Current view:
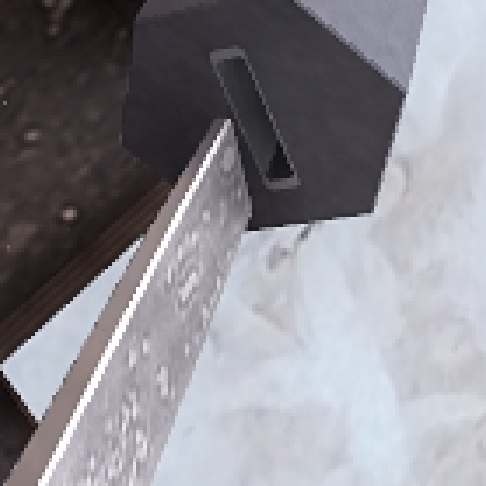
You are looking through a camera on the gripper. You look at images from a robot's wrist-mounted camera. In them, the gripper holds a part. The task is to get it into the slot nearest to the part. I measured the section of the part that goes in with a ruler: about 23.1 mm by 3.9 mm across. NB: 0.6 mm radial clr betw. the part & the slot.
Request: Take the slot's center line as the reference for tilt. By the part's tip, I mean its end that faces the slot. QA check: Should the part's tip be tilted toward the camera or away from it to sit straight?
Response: The tip should be tilted 4° away from the camera.

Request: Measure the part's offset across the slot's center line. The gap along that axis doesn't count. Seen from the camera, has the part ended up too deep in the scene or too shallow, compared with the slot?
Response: Too deep

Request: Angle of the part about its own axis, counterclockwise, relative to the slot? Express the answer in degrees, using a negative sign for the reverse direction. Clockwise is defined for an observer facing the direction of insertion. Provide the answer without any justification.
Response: -11

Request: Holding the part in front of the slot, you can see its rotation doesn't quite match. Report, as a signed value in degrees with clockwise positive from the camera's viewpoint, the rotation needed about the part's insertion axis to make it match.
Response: -11 degrees

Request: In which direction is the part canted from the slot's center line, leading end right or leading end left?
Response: Right
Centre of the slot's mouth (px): x=255, y=120
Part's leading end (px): x=233, y=166
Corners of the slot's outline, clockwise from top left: x=214, y=62, x=243, y=56, x=295, y=177, x=266, y=181
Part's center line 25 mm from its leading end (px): x=184, y=272
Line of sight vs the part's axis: 44 deg
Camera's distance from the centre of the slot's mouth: 20.6 cm
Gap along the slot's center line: 5.2 mm
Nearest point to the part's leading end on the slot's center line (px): x=248, y=139
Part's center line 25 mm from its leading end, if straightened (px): x=194, y=267
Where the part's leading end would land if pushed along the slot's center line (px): x=240, y=147
